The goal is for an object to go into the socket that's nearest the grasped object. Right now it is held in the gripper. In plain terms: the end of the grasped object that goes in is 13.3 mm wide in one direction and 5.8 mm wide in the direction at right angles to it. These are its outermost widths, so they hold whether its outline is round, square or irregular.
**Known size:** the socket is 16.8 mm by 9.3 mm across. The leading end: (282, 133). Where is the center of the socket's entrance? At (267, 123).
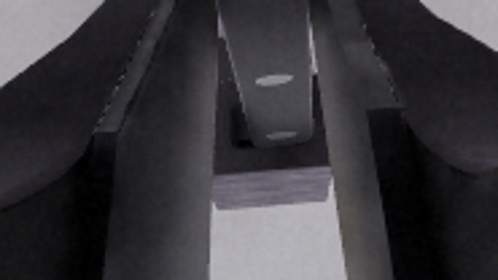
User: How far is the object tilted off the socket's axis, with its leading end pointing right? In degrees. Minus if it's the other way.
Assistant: +1

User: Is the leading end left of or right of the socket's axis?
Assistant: Right

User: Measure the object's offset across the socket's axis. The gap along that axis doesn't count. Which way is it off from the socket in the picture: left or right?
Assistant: Right

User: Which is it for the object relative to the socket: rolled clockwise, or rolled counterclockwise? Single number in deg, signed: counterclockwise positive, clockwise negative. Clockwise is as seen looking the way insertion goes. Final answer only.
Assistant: +2

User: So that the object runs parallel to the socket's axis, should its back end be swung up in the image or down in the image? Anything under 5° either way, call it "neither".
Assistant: neither

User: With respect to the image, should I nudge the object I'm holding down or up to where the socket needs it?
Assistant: up

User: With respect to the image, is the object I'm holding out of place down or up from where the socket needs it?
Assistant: down
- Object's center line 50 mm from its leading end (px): (274, 75)
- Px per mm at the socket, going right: 4.5
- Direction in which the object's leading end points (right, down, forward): [0.01, 0.43, 0.90]

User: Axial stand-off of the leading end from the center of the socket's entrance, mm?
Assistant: Hard to tell from nearly end-on: roughly 0 to 16 mm. A look from the side would settle it.
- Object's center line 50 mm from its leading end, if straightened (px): (278, 78)
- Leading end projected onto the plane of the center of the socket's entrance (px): (282, 134)
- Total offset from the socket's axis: 3.9 mm
